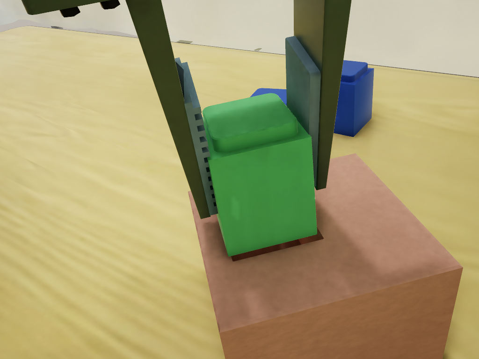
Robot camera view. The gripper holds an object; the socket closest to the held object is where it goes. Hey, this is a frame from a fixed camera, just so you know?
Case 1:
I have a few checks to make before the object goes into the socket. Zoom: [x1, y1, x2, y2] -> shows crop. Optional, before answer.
[170, 100, 380, 310]
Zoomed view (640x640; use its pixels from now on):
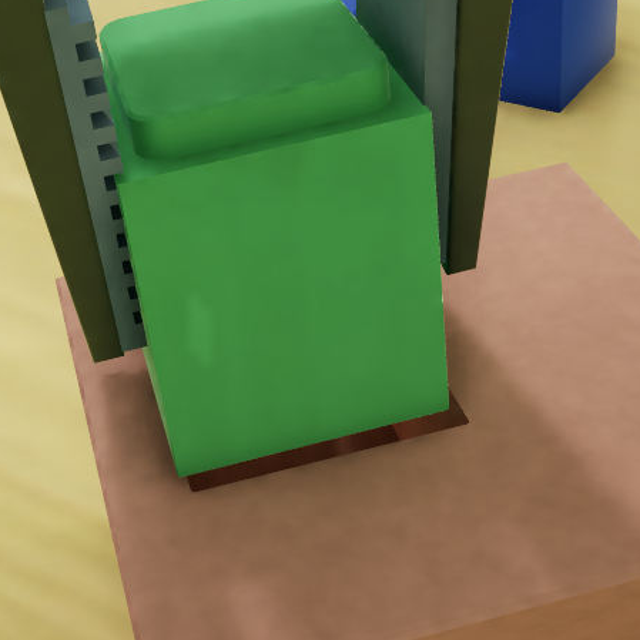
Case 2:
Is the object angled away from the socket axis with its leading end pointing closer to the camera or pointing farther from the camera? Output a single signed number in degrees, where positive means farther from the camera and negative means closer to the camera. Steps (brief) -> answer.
Leading end at (280, 362)
30 mm back along its center line: (250, 151)
If it were straight, that would be at (255, 152)
The difference has a component of 2.1 px farther from the camera
At about 4.47 px/mm, that's 2.1 / 4.47 = 0.5 mm
Its rear end leans asin(0.5 / 30) = 1° that way, so its leading end points closer to the camera
Final answer: -1
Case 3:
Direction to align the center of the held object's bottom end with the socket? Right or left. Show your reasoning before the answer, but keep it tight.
Leading end at (280, 362), socket at (293, 370)
Gap along the axis ≈ 0.8 mm
Pushed straight in, it lands at (281, 367)
Its miss has a component of 11.7 px left
Scale that way ≈ 8.12 px/mm
Offset = 11.7 / 8.12 = 1.4 mm
Final answer: right
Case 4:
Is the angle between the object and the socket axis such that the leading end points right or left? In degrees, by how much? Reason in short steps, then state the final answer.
Leading end at (280, 362)
30 mm back along its center line: (250, 151)
If it were straight, that would be at (255, 152)
The difference has a component of 5.4 px left
At about 9.01 px/mm, that's 5.4 / 9.01 = 0.6 mm
Its rear end leans asin(0.6 / 30) = 1° that way, so its leading end points right
Final answer: 1° right
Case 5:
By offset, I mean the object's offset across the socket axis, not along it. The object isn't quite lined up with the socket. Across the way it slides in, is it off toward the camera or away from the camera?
away
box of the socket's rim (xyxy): [140, 269, 470, 493]
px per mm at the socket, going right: 8.1
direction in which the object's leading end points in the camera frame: [0.14, 0.83, 0.54]
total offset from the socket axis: 1.7 mm
